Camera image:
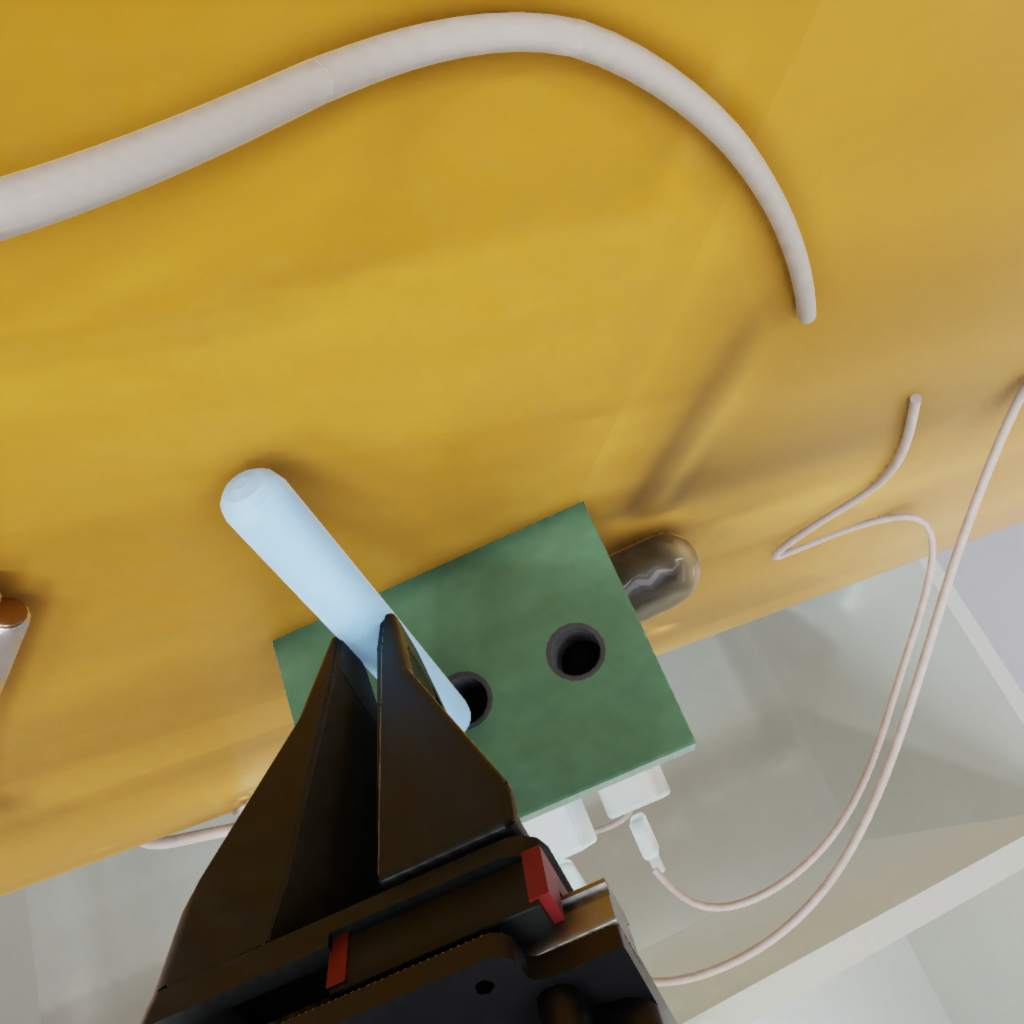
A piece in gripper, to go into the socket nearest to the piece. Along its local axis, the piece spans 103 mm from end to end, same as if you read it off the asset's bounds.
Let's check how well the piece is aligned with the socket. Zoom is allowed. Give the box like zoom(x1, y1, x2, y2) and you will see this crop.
zoom(370, 610, 550, 790)
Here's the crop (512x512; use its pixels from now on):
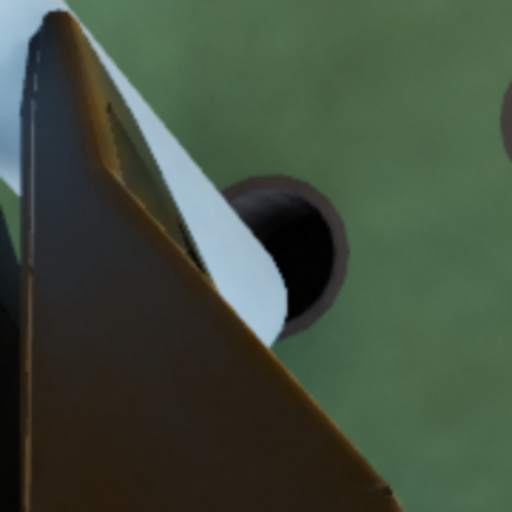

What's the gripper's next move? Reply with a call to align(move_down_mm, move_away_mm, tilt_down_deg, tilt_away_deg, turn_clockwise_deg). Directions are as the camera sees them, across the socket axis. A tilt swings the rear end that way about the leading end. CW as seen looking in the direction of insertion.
align(-6.8, 0.4, 17, -15, 0)
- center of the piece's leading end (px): (233, 319)
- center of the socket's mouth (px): (266, 257)
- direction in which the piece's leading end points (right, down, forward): [0.33, 0.63, 0.71]
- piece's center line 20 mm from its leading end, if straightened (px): (172, 302)
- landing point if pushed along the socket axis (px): (248, 323)
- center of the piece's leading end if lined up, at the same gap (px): (252, 251)
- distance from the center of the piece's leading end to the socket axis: 7 mm
